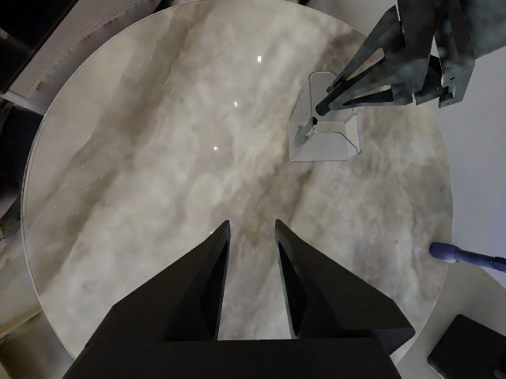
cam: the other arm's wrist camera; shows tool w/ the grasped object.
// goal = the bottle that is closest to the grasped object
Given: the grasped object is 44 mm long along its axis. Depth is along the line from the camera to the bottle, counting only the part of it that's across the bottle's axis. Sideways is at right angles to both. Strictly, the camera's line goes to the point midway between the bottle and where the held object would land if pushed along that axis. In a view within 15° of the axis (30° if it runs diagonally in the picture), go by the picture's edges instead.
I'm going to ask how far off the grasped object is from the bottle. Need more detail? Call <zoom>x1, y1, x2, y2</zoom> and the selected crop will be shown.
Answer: <zoom>290, 50, 390, 150</zoom>
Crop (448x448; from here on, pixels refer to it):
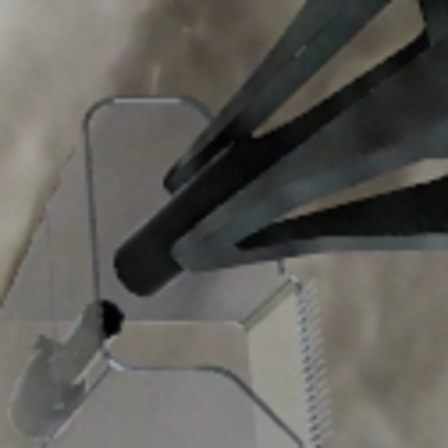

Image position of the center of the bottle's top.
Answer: (102, 318)

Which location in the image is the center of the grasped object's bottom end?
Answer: (139, 269)

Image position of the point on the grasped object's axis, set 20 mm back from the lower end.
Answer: (187, 226)

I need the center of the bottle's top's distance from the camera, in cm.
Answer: 28.8 cm

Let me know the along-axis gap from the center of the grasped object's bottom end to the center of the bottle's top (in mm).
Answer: 24.6

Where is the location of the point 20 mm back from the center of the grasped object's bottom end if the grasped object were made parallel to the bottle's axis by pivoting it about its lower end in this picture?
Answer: (170, 226)

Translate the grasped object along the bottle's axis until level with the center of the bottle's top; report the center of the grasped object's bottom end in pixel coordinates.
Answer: (108, 312)

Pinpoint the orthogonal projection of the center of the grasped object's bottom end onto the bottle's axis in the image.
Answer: (133, 276)

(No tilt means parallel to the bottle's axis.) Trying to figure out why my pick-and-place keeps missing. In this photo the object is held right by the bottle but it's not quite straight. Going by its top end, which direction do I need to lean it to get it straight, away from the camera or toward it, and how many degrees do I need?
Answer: Toward the camera, 11°

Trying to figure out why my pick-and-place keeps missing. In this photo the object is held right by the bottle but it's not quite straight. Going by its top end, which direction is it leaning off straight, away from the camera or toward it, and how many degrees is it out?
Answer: Away from the camera, 11°

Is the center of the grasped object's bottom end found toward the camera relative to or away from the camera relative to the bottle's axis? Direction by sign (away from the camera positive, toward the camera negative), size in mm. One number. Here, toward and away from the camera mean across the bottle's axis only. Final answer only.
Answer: 3.3

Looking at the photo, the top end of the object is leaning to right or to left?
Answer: right

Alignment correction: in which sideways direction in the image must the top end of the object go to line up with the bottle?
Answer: Left
